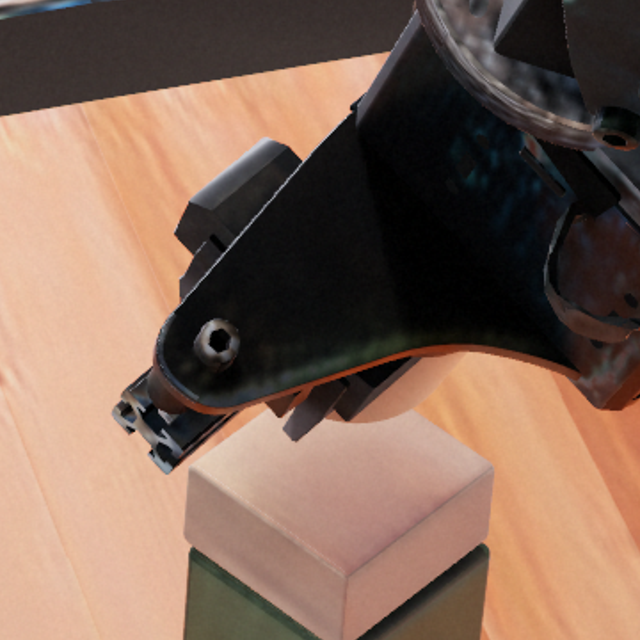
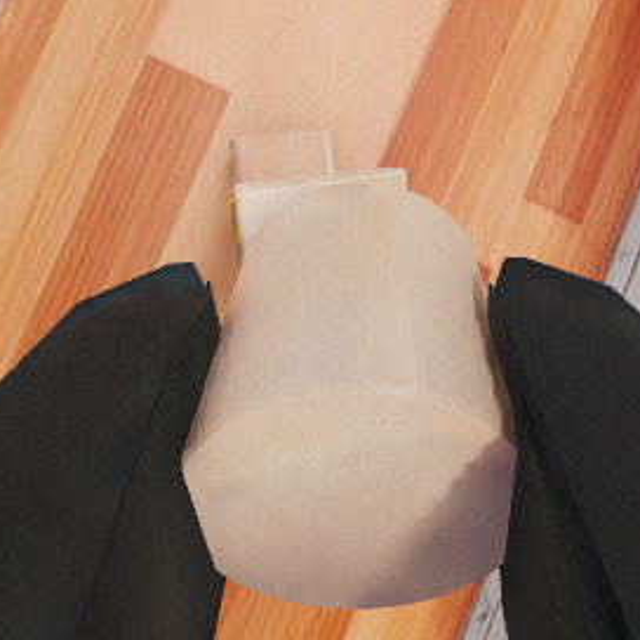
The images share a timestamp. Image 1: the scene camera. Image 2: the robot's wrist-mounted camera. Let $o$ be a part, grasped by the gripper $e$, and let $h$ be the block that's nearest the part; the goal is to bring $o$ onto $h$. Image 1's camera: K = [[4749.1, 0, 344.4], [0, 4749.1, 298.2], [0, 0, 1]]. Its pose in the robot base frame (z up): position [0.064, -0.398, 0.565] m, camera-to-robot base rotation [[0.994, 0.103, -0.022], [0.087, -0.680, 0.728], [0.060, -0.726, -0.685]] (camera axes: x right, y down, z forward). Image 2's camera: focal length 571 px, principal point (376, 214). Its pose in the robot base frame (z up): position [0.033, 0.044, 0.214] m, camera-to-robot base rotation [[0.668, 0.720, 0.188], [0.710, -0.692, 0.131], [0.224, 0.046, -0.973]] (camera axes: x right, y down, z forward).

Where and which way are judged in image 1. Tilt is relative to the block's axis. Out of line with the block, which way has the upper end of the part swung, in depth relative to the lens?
Toward the lens
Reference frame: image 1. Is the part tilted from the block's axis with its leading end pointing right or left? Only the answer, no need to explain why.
left
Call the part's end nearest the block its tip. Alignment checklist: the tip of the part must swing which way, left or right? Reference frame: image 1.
right
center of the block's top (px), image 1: (341, 463)
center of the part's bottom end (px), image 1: (349, 316)
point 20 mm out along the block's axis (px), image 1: (351, 354)
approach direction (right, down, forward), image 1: [-0.06, 0.73, 0.68]
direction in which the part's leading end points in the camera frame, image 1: [-0.22, 0.30, 0.93]
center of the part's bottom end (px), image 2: (360, 284)
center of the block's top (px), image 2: (331, 261)
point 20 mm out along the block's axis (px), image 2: (353, 279)
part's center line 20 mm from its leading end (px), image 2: (358, 415)
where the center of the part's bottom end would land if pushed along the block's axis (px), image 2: (329, 258)
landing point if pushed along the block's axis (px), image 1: (337, 462)
